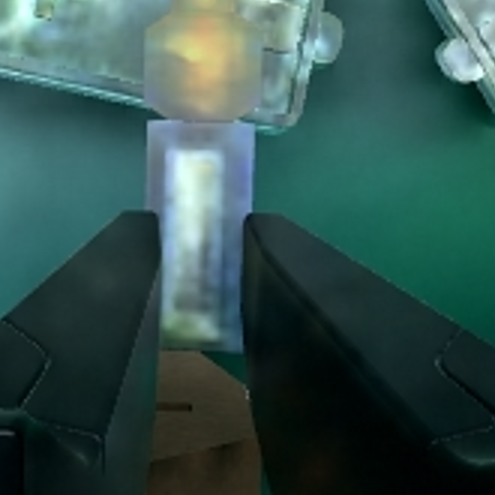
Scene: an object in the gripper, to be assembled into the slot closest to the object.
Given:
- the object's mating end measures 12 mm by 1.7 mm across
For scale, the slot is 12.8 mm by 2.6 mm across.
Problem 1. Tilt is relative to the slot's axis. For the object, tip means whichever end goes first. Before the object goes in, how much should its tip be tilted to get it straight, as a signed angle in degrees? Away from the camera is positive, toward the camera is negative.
+2°
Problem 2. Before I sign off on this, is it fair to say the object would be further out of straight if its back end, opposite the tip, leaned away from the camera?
Yes
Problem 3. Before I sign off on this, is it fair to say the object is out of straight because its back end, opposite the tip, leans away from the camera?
Yes
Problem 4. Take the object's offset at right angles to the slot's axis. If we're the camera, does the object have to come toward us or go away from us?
away from us
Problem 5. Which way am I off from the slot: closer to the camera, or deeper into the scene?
Closer to the camera.
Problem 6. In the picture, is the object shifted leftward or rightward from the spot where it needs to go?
It's shifted rightward.
